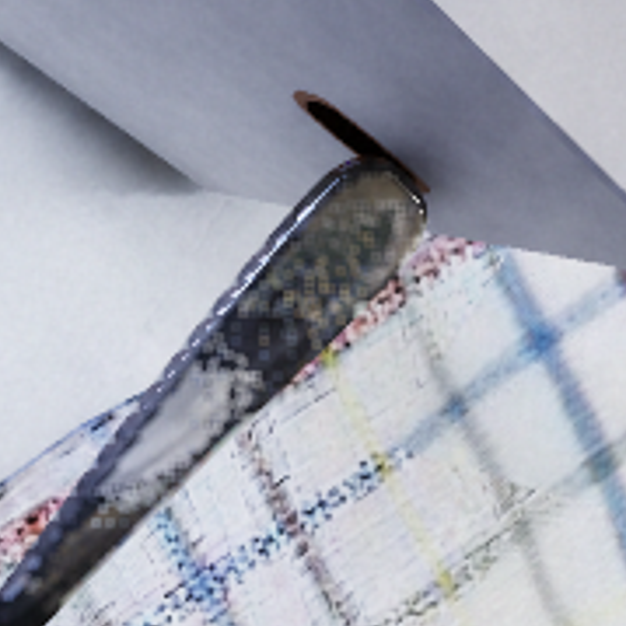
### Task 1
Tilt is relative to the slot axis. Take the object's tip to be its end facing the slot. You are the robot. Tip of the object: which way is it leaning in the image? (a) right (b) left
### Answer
a
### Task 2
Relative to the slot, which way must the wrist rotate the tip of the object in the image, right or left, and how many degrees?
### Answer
Left, 10 degrees
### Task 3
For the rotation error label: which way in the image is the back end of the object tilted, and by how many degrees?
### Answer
Left, 10°
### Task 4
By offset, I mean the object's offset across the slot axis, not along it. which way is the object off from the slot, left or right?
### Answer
right
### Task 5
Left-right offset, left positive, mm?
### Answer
-7.3 mm
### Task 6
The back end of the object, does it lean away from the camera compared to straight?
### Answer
Yes
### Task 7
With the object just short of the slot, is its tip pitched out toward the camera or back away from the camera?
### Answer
Out toward the camera
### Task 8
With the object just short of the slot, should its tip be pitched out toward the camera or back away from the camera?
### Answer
Back away from the camera
